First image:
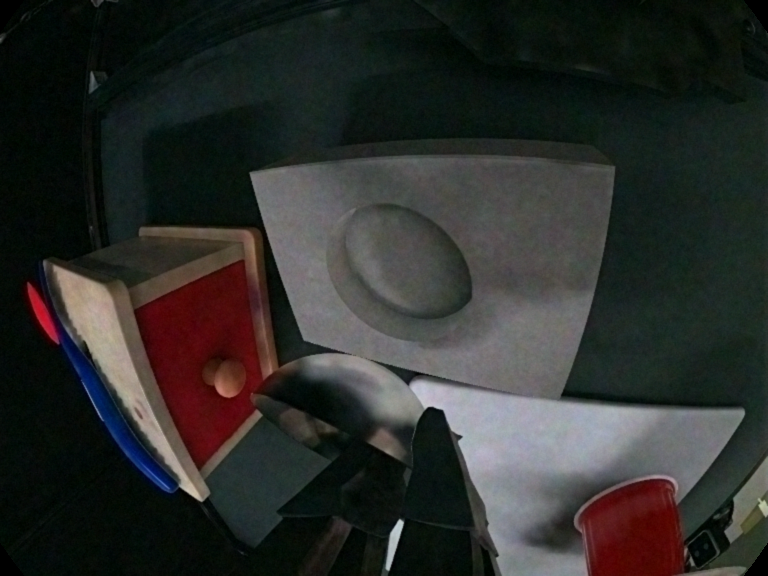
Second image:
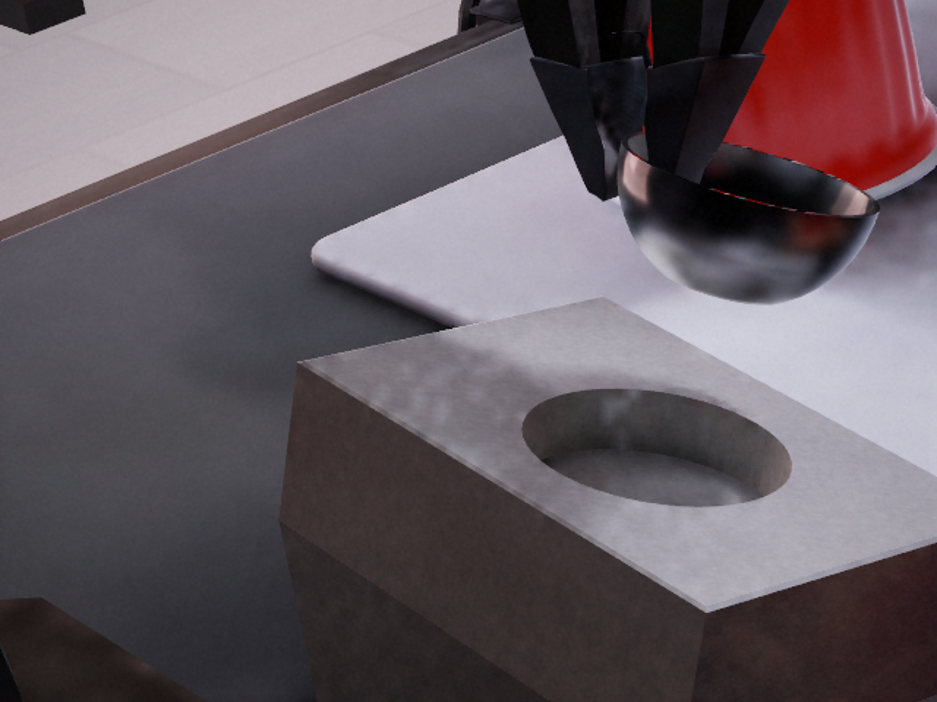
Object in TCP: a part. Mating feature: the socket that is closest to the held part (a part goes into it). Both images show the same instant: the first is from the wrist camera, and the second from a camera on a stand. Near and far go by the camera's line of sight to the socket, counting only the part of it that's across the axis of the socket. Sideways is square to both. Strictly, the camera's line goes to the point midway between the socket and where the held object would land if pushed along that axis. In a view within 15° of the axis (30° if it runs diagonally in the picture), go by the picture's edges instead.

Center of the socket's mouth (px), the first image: [392, 279]
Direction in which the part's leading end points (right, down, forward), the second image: [-0.24, 0.93, 0.26]
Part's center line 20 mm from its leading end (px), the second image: [747, 185]
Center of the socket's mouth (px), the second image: [657, 445]
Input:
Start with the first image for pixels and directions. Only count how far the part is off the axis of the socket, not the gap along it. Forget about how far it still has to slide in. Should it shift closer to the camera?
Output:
Yes
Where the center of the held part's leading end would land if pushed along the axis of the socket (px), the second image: [696, 421]
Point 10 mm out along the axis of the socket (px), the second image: [664, 398]
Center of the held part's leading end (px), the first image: [370, 381]
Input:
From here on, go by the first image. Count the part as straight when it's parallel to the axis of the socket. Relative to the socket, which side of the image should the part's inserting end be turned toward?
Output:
Right
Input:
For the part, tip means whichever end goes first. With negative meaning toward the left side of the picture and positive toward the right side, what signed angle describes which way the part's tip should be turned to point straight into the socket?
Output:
+6.5°
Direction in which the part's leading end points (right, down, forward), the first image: [0.39, -0.67, 0.63]
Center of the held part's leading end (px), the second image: [720, 283]
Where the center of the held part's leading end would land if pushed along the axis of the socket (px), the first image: [410, 319]
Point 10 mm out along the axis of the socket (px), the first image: [378, 296]
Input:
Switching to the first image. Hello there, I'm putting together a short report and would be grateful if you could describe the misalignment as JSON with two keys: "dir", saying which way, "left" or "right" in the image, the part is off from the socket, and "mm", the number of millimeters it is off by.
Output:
{"dir": "right", "mm": 13}
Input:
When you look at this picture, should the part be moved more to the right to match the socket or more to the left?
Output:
left
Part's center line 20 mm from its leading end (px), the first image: [338, 441]
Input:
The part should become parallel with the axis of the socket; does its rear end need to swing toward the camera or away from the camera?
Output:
Toward
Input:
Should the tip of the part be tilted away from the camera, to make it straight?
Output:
Yes
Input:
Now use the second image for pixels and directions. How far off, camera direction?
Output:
15 mm too far from the camera.
